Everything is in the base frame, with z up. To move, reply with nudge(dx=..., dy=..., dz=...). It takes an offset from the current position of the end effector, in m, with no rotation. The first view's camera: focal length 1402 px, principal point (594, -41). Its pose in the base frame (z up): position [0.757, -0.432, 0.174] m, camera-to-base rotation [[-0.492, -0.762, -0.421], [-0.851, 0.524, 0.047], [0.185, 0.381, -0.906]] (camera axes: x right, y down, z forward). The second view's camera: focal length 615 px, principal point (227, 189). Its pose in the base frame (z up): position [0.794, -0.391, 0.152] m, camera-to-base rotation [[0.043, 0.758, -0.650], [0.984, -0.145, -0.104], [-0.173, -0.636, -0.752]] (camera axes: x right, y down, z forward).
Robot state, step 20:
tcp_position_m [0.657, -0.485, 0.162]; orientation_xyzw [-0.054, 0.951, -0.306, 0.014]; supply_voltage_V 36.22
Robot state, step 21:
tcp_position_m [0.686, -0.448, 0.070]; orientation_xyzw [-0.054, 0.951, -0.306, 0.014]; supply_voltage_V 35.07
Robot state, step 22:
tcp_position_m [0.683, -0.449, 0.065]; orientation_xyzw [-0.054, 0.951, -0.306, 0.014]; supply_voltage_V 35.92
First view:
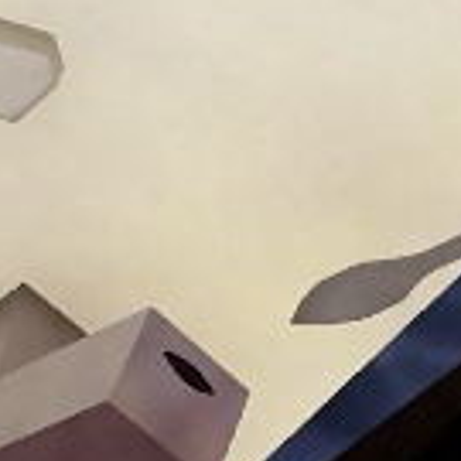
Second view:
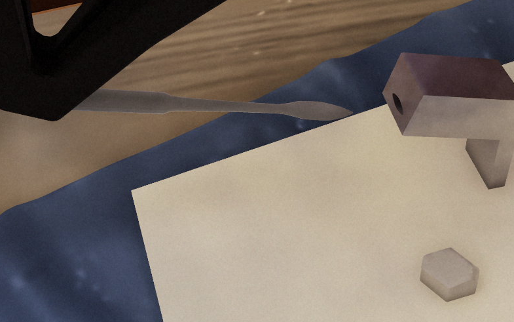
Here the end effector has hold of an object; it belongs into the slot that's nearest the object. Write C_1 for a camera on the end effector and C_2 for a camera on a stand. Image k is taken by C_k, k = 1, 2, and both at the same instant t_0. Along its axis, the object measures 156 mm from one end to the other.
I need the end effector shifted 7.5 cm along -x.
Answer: nudge(dx=-0.075, dy=0.000, dz=0.000)
